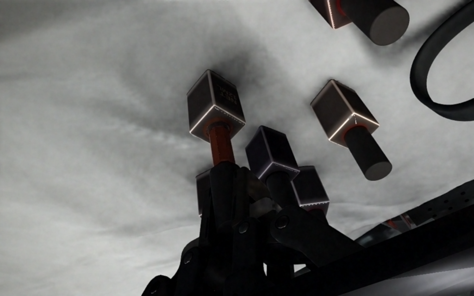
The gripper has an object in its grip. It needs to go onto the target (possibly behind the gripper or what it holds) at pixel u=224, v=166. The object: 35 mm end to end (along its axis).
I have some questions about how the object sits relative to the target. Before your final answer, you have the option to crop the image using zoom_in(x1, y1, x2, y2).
zoom_in(170, 120, 270, 220)
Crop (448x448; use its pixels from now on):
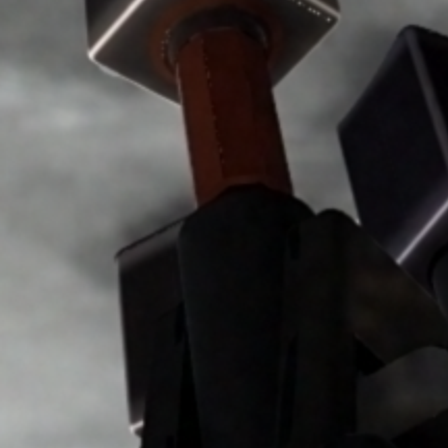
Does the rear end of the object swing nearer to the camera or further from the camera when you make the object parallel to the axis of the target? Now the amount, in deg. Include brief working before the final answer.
If it were straight, the object would be seen about 47° from end-on
It's seen about 50° from end-on
Its rear end leans 50 - 47 = 3° further from the camera, so its leading end points nearer to the camera
=> 3° nearer
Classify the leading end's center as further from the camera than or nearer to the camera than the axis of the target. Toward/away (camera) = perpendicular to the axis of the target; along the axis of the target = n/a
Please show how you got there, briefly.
Leading end at [248, 235], target at [245, 210]
Gap along the axis ≈ 7.1 mm
Pushed straight on, it lands at [240, 193]
Its miss has a component of 16.8 px nearer to the camera
Scale that way ≈ 5.71 px/mm
Offset = 16.8 / 5.71 = 2.9 mm
=> nearer
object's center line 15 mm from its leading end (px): [265, 336]
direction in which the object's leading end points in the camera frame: [-0.15, -0.70, 0.70]
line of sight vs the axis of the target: 46°
